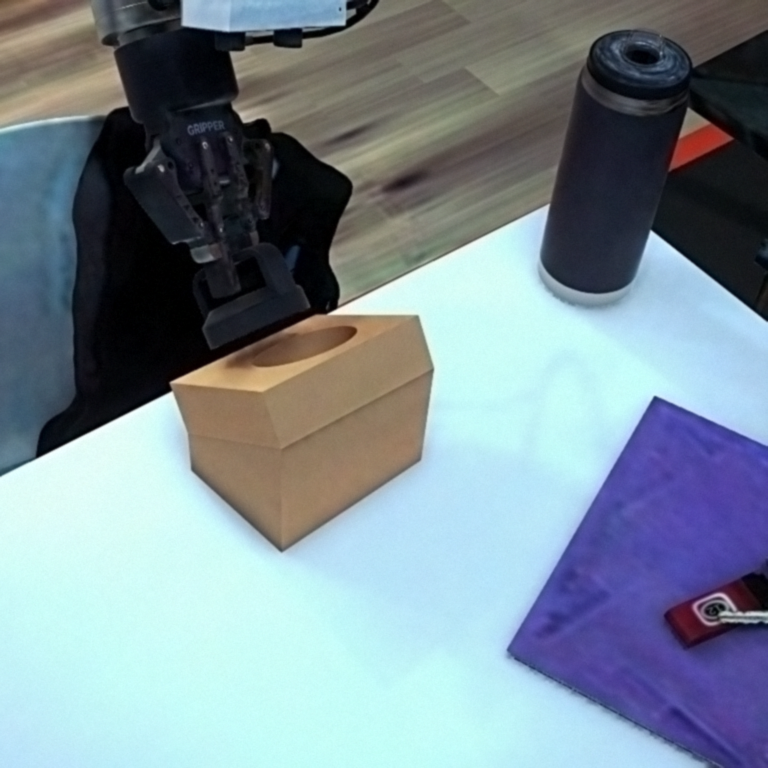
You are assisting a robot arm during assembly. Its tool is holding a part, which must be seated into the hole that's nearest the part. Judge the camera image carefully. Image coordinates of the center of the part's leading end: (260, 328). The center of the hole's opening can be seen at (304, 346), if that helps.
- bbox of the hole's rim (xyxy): [252, 326, 357, 367]
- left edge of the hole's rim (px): (251, 363)
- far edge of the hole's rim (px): (300, 335)
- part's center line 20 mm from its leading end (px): (249, 301)
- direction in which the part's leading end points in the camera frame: [0.39, 0.92, 0.08]

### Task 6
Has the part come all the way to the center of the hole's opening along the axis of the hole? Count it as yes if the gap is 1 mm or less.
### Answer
no
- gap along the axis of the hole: 18.2 mm
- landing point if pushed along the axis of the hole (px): (268, 352)
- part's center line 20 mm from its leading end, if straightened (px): (251, 301)

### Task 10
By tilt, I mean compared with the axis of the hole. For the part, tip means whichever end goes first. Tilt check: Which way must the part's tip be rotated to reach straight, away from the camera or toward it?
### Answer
The tip must be rotated 12° away from the camera.

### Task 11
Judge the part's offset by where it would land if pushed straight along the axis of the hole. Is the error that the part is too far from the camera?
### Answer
Yes

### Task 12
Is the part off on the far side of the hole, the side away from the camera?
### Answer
Yes
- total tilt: 13°
